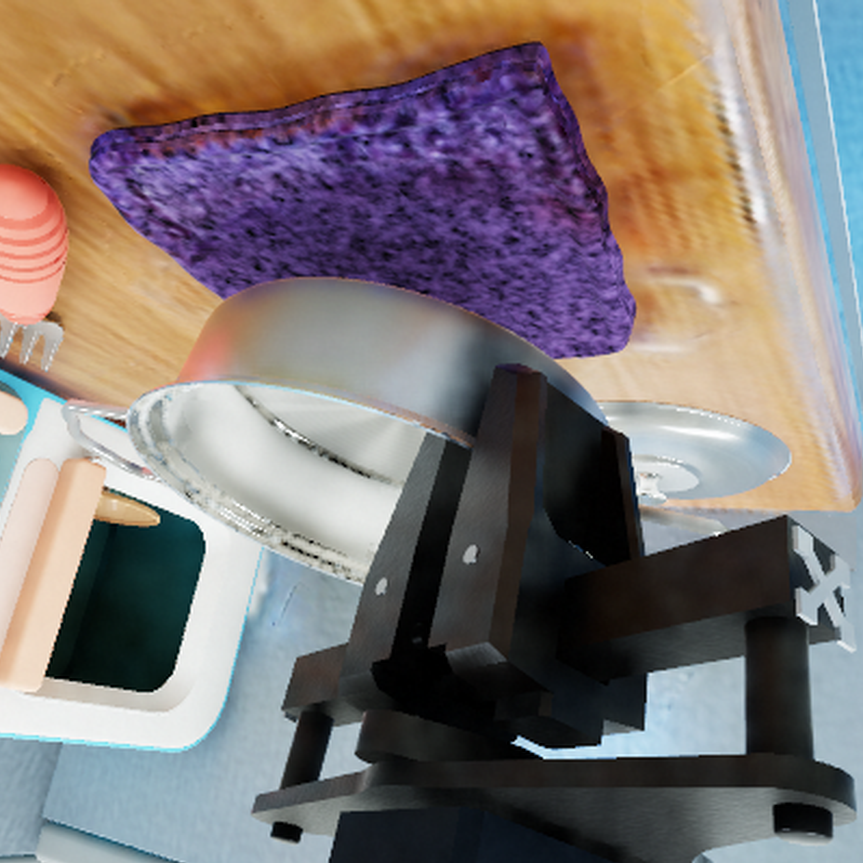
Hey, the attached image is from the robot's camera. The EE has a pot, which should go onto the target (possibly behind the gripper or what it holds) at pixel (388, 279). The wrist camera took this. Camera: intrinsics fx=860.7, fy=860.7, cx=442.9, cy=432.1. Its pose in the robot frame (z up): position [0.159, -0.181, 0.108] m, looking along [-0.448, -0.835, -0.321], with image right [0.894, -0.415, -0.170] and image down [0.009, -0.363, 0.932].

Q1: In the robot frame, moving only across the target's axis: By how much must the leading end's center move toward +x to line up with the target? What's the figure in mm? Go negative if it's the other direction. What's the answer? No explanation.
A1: -15.9
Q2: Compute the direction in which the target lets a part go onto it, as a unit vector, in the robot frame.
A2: [0.00, 0.00, -1.00]
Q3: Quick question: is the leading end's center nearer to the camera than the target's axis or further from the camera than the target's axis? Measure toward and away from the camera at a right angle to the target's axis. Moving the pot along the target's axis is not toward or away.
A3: nearer
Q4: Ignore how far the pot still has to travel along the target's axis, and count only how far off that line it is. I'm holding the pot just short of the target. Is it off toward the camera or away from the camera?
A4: It's off toward the camera.
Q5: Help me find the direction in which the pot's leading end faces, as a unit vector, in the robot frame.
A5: [0.06, -0.17, -0.98]
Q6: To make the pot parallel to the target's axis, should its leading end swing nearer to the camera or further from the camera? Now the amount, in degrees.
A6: nearer, 6°
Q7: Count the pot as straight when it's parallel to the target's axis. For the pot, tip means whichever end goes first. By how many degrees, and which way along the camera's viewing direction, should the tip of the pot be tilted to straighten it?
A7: 6° toward the camera
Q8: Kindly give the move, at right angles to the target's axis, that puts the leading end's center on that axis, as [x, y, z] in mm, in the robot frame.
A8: [-15.9, -5.0, 0.0]
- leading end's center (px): (409, 404)
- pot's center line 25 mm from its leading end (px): (373, 505)
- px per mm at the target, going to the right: 4.1
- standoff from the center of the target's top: 35.7 mm
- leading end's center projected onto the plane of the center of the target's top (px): (437, 263)
